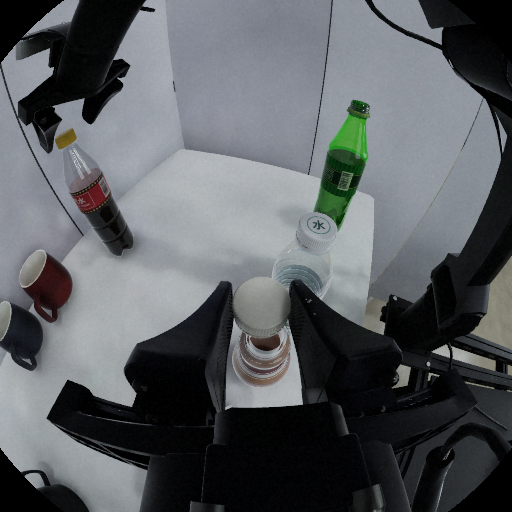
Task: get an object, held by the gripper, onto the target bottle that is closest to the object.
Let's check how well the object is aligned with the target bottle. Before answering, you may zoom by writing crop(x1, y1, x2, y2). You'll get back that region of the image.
crop(200, 270, 320, 390)
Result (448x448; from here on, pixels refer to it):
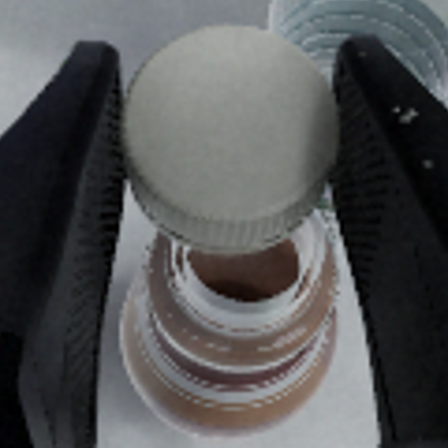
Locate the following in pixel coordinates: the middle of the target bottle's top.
(249, 239)
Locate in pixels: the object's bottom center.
(227, 157)
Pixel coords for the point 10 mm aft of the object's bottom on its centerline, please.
(229, 132)
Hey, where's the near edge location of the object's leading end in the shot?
(212, 254)
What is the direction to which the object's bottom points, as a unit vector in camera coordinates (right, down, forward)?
[-0.01, 0.59, 0.81]
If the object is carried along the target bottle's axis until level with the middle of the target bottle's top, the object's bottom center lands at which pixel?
(225, 181)
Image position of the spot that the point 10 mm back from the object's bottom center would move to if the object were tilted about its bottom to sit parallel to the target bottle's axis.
(229, 132)
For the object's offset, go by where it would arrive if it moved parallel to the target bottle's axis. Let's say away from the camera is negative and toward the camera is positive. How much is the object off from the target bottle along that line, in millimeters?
-10 mm
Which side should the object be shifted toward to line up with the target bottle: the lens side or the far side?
the lens side
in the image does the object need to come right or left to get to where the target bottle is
right
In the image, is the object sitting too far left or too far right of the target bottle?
Left
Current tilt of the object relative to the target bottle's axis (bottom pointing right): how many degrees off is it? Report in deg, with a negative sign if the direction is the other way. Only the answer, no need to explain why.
0
